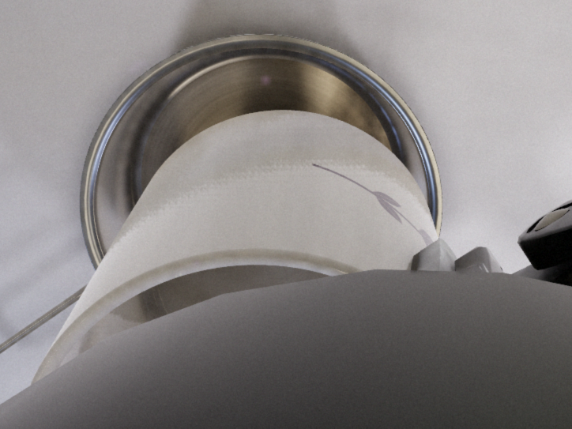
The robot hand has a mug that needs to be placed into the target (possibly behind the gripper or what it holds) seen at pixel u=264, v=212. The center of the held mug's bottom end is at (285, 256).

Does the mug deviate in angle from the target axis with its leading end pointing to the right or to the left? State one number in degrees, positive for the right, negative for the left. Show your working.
Leading end at (285, 256)
10 mm back along its center line: (283, 271)
If it were straight, that would be at (283, 272)
The difference has a component of 0.2 px to the left
At about 3.87 px/mm, that's 0.2 / 3.87 = 0.1 mm
Its tail end leans asin(0.1 / 10) = 1° that way, so its leading end points to the right
Final answer: 1
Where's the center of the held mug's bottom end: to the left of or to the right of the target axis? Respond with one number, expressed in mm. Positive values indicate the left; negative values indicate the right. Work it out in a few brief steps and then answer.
Leading end at (285, 256), target at (264, 212)
Gap along the axis ≈ 7.0 mm
Pushed straight in, it lands at (286, 247)
Its miss has a component of 27.2 px to the right
Scale that way ≈ 3.65 px/mm
Offset = 27.2 / 3.65 = 7.5 mm
Final answer: -7.5
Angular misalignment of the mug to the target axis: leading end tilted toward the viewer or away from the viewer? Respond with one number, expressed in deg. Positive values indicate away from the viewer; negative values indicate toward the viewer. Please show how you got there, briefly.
If it were straight, the mug would be seen about 23° from end-on
It's seen about 22° from end-on
Its tail end leans 23 - 22 = 1° toward the viewer, so its leading end points away from the viewer
Final answer: 1
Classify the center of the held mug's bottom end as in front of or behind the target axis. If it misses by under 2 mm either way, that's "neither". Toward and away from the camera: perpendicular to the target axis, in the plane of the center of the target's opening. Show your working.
Leading end at (285, 256), target at (264, 212)
Gap along the axis ≈ 7.0 mm
Pushed straight in, it lands at (286, 247)
Its miss has a component of 31.5 px away from the viewer
Scale that way ≈ 3.4 px/mm
Offset = 31.5 / 3.4 = 9.3 mm
Final answer: Behind
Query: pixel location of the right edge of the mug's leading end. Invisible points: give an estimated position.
(433, 276)
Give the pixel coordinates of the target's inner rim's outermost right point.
(430, 234)
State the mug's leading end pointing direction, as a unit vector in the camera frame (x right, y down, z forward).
[-0.07, -0.25, 0.97]
